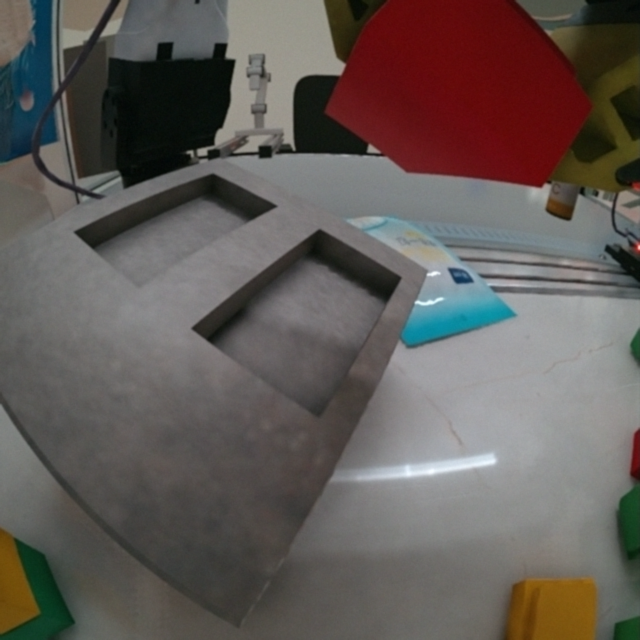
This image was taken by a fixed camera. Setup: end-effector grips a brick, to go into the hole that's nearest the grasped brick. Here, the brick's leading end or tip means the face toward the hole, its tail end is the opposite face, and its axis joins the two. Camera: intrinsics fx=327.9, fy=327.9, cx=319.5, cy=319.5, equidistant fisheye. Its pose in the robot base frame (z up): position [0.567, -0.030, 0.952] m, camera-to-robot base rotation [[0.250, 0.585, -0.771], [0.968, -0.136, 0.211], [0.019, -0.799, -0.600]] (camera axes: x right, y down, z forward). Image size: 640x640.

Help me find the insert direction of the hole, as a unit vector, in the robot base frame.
[-0.22, -0.25, -0.94]

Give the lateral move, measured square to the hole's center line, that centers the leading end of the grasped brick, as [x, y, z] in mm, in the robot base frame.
[-0.1, -0.2, 0.1]

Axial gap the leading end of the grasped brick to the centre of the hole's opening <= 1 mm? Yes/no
No
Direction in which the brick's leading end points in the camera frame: [-0.57, 0.75, 0.33]
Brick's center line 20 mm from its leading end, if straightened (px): (434, 50)
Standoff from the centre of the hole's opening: 50.9 mm
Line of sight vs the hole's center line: 50 degrees

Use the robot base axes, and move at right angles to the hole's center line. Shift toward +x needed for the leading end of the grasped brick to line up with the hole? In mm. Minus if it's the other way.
-0.1

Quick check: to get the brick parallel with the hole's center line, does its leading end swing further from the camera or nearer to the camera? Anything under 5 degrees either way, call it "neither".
Further
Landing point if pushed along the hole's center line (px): (320, 296)

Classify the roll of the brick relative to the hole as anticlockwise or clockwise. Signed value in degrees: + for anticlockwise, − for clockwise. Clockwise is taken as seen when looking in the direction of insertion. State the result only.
21

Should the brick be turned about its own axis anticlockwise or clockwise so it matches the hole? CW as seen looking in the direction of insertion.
Clockwise
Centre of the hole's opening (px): (319, 296)
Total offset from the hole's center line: 0.2 mm
